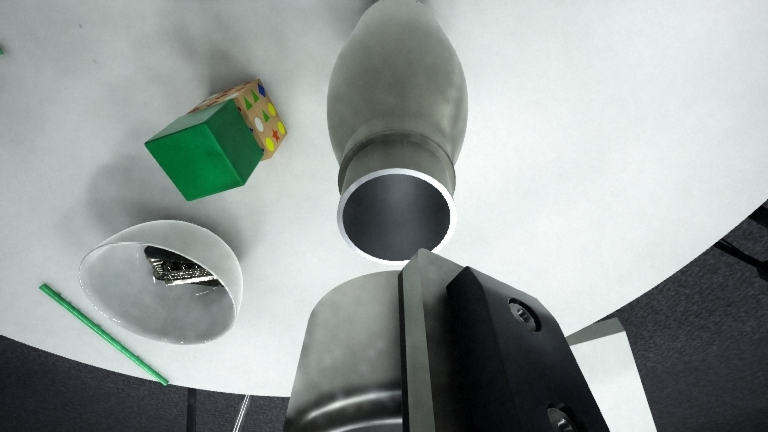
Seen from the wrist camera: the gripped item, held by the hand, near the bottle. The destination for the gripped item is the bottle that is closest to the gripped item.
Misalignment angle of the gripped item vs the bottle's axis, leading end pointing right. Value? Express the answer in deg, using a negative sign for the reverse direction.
-1
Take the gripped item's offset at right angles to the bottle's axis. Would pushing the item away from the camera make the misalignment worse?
Yes
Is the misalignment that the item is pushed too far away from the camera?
Yes
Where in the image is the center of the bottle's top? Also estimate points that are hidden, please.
[396, 221]
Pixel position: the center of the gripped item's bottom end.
[399, 330]
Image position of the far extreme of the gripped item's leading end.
[399, 380]
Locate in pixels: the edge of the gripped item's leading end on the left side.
[310, 331]
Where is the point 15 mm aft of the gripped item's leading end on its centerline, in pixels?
[401, 399]
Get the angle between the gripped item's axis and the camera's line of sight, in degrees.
53°
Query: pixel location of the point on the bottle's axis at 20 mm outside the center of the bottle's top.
[396, 274]
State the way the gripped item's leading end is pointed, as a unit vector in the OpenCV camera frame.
[0.02, -0.58, 0.81]
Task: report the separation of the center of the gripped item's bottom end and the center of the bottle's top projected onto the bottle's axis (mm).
29 mm
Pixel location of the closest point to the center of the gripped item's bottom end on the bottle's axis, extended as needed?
[395, 306]
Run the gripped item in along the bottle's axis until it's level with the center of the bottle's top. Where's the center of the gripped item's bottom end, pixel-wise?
[399, 244]
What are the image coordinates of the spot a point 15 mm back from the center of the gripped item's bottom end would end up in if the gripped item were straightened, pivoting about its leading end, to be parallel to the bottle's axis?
[400, 399]
